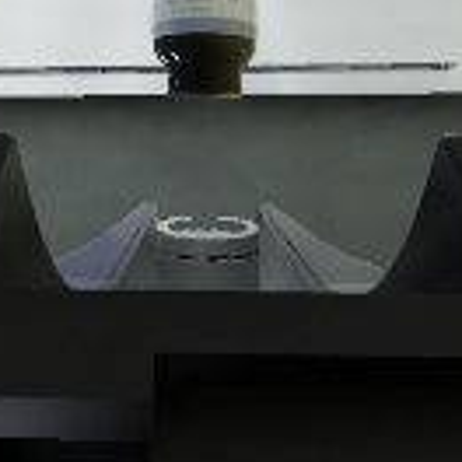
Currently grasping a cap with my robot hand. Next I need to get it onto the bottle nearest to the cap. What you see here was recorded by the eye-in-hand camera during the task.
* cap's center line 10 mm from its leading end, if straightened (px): (207, 286)
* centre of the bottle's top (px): (205, 94)
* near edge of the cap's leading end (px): (207, 238)
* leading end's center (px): (207, 226)
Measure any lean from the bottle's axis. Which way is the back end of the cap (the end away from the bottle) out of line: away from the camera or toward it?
Away from the camera
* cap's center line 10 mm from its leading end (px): (208, 284)
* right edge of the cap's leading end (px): (260, 227)
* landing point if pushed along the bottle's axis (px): (206, 95)
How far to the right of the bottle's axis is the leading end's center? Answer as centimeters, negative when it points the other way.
0.04
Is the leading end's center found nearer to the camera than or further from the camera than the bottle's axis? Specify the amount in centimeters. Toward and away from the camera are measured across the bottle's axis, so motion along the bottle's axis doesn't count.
Hard to tell from this view: probably between 0.40 cm nearer and 2.20 cm further. A closer look or another angle would help.
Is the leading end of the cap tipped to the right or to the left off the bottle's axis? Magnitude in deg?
0.3 degrees left
